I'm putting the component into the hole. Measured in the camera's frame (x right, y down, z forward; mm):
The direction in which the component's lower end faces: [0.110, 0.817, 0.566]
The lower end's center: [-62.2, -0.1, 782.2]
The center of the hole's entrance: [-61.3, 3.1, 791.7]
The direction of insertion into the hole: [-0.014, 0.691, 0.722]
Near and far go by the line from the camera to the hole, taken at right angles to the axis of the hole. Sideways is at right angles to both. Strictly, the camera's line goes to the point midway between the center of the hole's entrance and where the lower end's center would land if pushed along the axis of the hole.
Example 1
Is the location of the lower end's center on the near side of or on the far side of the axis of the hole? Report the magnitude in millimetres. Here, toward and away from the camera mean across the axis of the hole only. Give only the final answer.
Near side, 4.2 mm

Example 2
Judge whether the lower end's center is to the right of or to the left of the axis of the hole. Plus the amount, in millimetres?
Left, 1.4 mm

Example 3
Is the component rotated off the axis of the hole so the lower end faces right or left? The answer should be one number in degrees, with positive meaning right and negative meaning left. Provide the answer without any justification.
+6

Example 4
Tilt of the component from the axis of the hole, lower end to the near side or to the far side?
Near side
